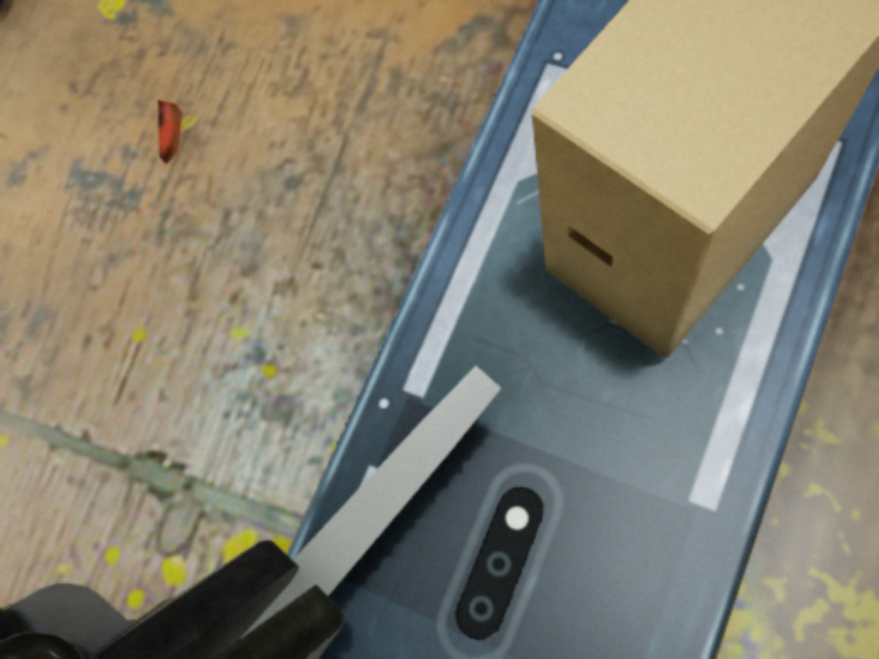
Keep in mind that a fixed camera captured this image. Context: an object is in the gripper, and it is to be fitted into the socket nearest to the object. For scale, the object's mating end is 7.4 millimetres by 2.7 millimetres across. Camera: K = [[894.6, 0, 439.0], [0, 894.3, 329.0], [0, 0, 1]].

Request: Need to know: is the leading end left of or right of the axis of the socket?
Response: right

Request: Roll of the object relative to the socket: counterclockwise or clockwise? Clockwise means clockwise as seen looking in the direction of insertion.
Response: clockwise

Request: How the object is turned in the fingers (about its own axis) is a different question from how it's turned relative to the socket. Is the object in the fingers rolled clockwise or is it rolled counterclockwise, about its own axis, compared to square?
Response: clockwise

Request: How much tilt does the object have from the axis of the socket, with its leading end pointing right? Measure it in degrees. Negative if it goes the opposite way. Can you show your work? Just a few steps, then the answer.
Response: Leading end at (488, 377)
30 mm back along its center line: (367, 513)
If it were straight, that would be at (368, 515)
The difference has a component of 2.1 px left
At about 6.14 px/mm, that's 2.1 / 6.14 = 0.3 mm
Its back end leans asin(0.3 / 30) = 1° that way, so its leading end points right
So: 1

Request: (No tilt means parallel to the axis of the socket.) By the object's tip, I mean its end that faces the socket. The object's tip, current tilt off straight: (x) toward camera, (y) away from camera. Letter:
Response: x

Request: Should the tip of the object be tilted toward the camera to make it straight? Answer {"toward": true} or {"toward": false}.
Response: {"toward": false}
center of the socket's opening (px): (589, 246)
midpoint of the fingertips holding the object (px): (283, 610)
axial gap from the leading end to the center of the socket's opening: 28.0 mm
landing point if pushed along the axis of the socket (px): (593, 254)
